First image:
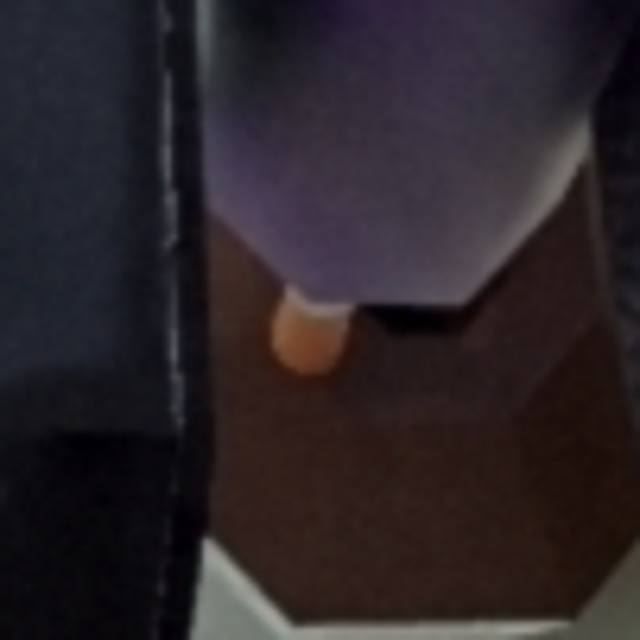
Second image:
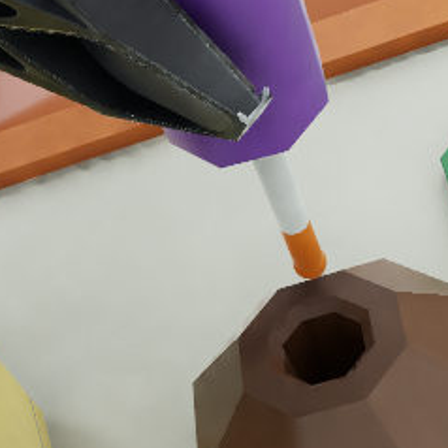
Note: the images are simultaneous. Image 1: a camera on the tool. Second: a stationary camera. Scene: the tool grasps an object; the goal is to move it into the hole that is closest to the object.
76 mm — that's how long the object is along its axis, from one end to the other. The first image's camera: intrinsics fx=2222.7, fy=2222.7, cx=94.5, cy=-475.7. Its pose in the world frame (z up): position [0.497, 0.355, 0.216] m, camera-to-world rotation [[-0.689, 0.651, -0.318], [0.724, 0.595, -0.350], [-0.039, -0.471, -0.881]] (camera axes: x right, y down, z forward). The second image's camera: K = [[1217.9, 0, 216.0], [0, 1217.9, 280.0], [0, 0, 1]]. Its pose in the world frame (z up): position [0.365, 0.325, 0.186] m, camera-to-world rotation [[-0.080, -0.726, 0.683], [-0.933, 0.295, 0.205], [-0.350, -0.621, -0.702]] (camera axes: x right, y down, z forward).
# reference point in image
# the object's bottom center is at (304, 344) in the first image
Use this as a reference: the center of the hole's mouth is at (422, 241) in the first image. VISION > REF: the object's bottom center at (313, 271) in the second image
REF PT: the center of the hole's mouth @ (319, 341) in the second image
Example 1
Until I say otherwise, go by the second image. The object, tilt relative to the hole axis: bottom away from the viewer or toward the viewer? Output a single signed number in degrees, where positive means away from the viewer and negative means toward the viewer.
9
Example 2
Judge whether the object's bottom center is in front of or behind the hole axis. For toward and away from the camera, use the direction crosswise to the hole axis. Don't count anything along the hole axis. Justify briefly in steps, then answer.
Bottom at (313, 271), hole at (319, 341)
Gap along the axis ≈ 2.1 mm
Pushed straight in, it lands at (317, 281)
Its miss has a component of 55.2 px away from the viewer
Scale that way ≈ 5.6 px/mm
Offset = 55.2 / 5.6 = 9.9 mm
Final answer: behind
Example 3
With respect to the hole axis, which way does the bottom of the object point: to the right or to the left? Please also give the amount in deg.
2 degrees left
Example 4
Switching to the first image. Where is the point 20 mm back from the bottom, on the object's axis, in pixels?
(338, 235)
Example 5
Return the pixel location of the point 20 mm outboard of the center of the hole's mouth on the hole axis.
(453, 176)
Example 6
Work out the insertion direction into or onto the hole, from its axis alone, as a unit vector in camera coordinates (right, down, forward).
[0.04, 0.47, 0.88]
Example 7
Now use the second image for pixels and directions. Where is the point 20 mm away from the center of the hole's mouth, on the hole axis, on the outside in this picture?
(270, 242)
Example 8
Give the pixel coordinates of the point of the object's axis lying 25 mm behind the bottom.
(269, 159)
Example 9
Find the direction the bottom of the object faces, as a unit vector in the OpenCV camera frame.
[0.27, 0.52, 0.81]
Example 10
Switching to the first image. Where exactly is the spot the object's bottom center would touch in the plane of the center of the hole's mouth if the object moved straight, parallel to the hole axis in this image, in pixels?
(303, 349)
